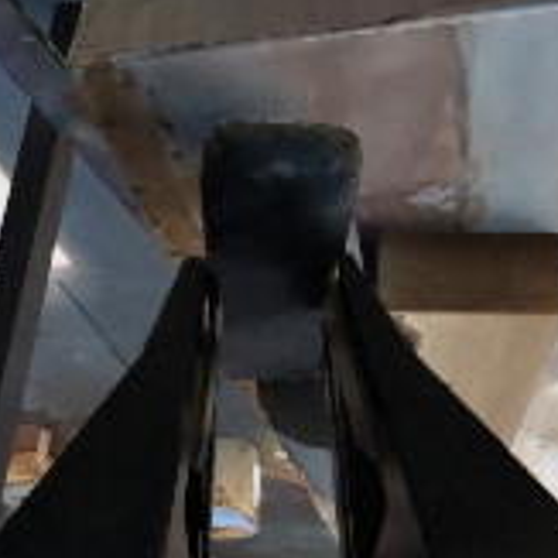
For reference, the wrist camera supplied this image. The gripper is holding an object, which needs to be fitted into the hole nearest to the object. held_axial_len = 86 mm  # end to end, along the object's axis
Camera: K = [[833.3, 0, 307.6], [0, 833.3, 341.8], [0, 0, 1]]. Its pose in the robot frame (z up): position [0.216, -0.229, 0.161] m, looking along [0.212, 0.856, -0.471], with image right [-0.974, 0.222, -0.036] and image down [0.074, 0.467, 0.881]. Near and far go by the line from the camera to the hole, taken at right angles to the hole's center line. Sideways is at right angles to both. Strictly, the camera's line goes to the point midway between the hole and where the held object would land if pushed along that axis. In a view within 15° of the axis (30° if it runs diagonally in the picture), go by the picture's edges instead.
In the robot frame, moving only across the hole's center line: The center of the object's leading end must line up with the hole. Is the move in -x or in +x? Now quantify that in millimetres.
-x, 15 mm
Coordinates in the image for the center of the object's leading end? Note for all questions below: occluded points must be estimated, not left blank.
(267, 378)
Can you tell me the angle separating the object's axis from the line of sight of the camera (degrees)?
25°
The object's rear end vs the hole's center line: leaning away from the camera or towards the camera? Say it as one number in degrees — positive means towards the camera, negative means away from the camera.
8
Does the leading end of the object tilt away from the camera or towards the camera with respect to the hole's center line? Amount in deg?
away, 8°
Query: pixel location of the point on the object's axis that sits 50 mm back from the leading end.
(274, 259)
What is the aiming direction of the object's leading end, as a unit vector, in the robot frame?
[0.29, 0.96, -0.01]
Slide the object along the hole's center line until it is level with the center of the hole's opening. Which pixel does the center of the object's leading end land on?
(271, 385)
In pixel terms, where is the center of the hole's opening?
(335, 371)
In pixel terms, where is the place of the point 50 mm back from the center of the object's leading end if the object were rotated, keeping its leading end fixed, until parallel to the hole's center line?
(194, 258)
